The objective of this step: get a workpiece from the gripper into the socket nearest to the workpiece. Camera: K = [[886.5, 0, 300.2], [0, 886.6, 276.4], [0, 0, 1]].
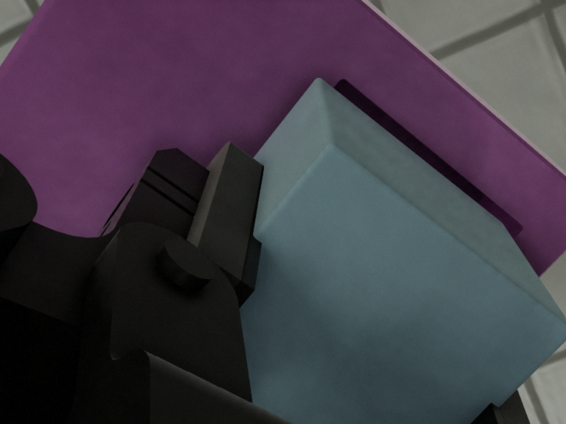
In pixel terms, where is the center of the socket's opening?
(356,245)

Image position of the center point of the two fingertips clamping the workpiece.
(319,310)

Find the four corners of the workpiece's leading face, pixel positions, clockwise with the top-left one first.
(317,74), (504,223), (351,388), (169,262)

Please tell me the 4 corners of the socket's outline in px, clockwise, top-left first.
(342,76), (524,227), (369,390), (189,263)

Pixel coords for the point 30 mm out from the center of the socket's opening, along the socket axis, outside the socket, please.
(378,334)

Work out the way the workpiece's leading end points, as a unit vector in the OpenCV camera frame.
[-0.02, -0.40, 0.92]

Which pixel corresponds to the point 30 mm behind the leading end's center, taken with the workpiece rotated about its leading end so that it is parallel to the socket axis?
(353,336)

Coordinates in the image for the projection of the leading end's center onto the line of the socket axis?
(359,258)

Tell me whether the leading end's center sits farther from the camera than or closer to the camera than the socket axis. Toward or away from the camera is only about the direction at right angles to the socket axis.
Closer

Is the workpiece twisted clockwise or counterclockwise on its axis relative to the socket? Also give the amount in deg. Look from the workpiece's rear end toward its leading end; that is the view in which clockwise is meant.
Counterclockwise, 1°

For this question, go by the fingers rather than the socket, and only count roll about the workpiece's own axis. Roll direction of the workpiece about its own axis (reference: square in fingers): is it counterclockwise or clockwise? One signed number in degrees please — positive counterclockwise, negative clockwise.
-1

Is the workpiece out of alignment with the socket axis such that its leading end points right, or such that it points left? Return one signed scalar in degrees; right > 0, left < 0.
1

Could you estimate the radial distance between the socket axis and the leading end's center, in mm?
4.3 mm
